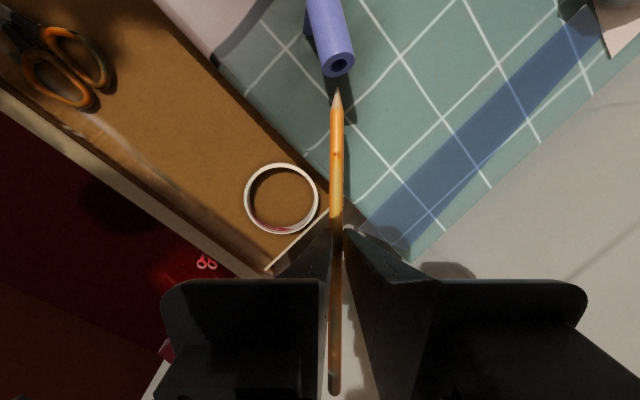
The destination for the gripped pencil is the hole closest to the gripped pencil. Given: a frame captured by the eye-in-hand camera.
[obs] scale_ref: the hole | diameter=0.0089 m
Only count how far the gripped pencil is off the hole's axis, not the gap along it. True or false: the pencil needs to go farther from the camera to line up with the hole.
False
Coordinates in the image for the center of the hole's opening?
[338, 65]
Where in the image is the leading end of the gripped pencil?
[337, 86]
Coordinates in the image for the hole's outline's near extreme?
[337, 60]
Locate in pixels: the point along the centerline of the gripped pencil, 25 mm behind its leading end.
[336, 132]
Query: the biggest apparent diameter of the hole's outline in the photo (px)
18
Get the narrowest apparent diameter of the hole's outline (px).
11
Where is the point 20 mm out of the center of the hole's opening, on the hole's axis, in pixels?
[347, 102]
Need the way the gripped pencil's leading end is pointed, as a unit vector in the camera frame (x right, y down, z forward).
[0.01, -1.00, -0.01]
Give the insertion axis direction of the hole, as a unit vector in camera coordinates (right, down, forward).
[-0.24, -0.97, 0.04]
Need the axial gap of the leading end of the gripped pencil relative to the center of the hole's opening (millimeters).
7.0
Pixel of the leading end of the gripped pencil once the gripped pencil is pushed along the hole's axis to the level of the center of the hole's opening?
[334, 74]
